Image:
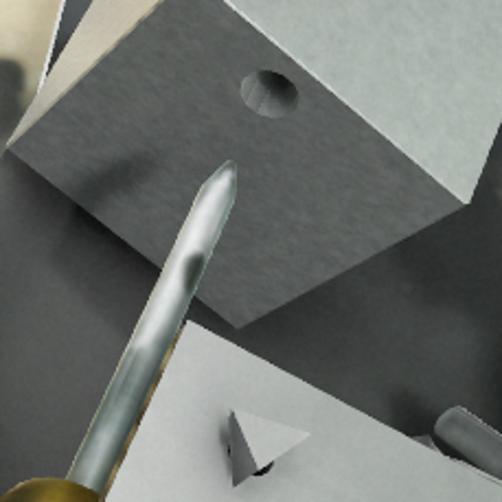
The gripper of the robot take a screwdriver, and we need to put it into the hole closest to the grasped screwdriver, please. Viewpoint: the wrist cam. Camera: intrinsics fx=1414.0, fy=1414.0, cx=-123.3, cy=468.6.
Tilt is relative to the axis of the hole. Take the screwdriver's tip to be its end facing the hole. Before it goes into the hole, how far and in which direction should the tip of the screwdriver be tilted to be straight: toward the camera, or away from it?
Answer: 9° toward the camera
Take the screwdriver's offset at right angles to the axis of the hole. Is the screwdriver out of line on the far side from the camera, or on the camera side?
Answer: On the camera side, 2.2 mm.
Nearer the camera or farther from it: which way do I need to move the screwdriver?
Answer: Farther from it.
